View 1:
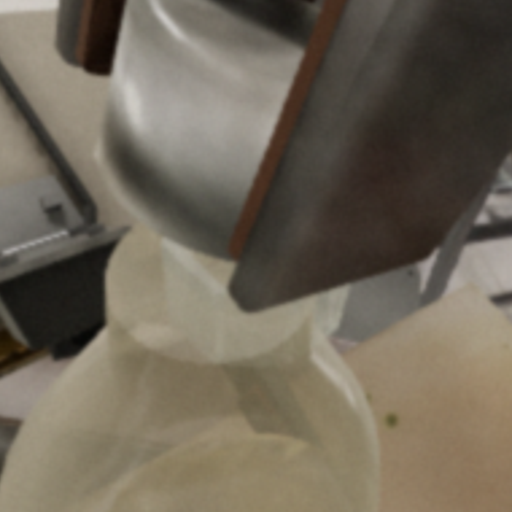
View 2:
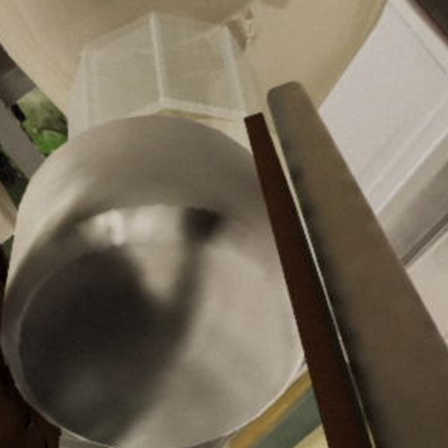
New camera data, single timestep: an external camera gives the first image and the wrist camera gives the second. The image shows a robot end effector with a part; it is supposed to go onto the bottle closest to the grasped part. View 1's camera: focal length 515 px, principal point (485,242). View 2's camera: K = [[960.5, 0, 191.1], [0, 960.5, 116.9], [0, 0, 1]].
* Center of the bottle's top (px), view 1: (268,225)
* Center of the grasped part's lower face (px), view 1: (242,179)
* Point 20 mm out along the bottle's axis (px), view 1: (279,97)
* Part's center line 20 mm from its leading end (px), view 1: (298,38)
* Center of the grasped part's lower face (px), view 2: (150,233)
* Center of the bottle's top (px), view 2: (174,179)
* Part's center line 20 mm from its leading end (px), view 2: (157,350)
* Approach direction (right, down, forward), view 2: [-0.10, -0.66, 0.74]
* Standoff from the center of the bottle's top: 5.6 mm
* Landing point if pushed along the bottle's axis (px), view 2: (147,197)
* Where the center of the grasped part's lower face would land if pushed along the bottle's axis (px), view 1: (241,210)
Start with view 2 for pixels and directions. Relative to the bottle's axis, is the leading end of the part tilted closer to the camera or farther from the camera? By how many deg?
Farther, 15 deg
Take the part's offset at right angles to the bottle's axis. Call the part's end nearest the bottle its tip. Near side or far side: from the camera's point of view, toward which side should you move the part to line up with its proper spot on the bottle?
Near side
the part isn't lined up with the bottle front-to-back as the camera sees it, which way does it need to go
forward, toward the camera
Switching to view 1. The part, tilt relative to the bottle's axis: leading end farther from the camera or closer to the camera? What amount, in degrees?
Closer, 5 deg
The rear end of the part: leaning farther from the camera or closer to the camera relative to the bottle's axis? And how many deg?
Farther, 5 deg
